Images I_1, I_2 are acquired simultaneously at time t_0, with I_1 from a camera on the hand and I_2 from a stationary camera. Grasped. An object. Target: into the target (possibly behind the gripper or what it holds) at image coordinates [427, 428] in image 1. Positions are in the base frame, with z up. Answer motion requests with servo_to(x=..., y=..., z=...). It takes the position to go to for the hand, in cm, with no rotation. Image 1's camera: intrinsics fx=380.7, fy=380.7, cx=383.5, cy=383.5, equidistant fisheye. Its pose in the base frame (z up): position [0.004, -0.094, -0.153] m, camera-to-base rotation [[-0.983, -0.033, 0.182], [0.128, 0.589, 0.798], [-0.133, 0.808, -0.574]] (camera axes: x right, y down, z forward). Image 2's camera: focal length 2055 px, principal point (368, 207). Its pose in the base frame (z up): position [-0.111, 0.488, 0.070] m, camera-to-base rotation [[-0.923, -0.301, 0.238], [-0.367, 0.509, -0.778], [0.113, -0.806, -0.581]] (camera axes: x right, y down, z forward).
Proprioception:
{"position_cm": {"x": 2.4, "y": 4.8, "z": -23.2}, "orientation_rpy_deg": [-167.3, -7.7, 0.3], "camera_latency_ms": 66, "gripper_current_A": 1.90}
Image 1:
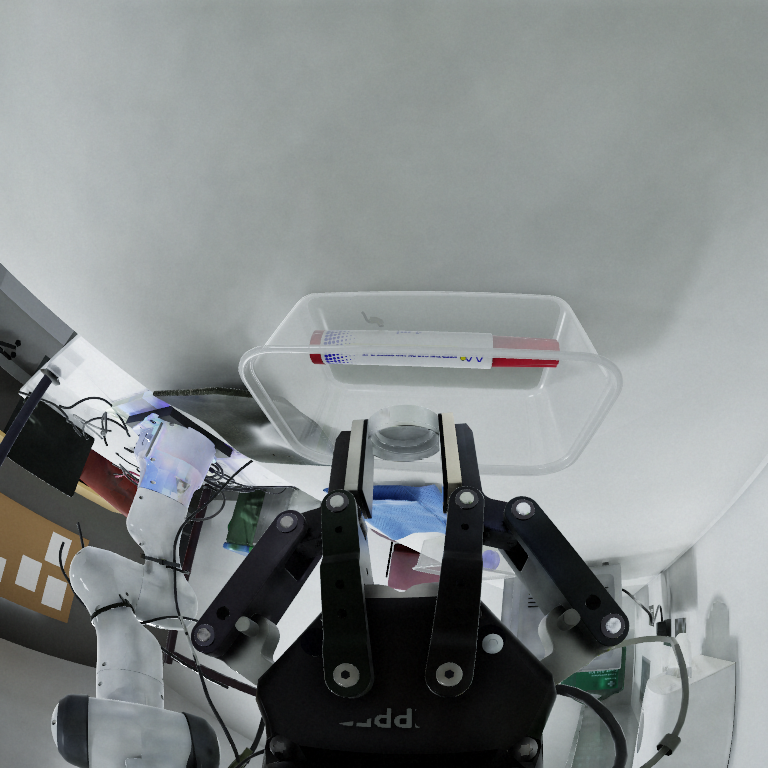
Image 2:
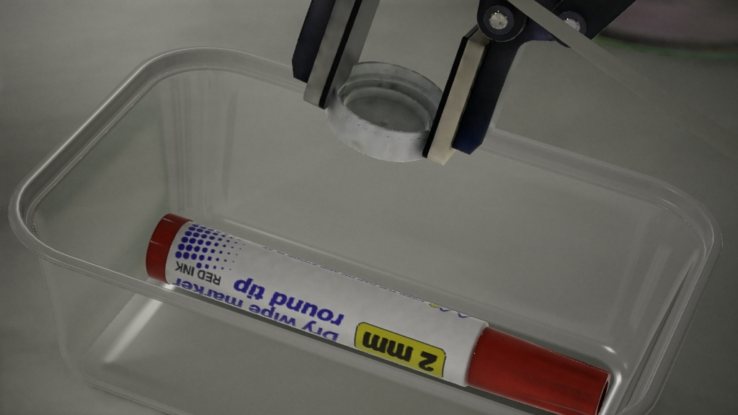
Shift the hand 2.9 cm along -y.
servo_to(x=2.4, y=1.9, z=-23.2)
